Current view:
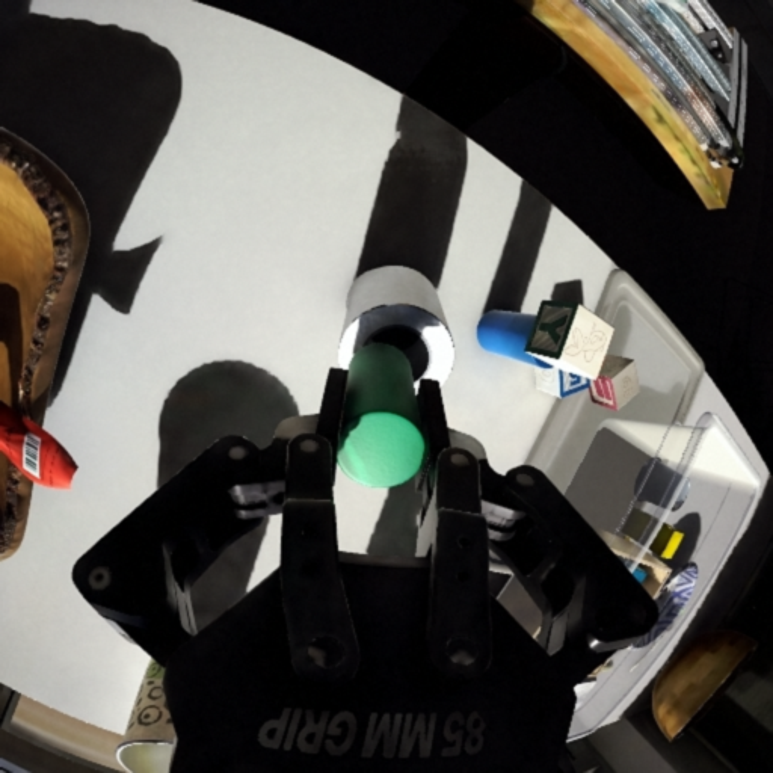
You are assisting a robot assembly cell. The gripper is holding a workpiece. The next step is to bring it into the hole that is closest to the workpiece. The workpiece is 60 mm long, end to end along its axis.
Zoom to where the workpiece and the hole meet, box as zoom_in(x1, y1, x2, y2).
zoom_in(260, 290, 520, 550)
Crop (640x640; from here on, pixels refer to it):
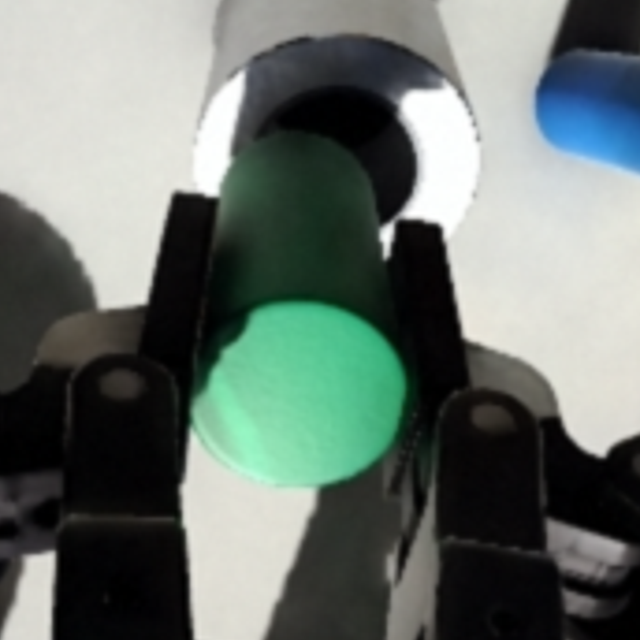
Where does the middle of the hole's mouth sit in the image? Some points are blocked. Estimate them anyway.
(337, 169)
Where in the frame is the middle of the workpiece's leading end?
(295, 207)
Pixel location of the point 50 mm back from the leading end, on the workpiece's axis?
(295, 351)
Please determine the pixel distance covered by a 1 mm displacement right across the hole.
5.5
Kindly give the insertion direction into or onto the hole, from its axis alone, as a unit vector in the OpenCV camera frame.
[0.00, -0.55, 0.84]
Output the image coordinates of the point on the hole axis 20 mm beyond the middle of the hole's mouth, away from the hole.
(340, 229)
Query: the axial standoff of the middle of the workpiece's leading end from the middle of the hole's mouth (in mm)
5.7 mm
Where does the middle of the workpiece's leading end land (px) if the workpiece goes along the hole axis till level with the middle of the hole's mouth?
(295, 191)
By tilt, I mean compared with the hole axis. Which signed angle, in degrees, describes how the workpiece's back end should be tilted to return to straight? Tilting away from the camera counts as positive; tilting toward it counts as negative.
+9°
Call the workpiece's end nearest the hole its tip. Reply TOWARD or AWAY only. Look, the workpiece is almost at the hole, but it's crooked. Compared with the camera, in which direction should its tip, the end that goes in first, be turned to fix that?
TOWARD
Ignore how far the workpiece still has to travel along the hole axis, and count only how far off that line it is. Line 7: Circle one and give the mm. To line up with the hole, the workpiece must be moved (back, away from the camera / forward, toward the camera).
Forward, toward the camera, 4.5 mm
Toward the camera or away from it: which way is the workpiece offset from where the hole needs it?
Away
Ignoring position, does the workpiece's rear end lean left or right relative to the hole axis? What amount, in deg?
Right, 1°
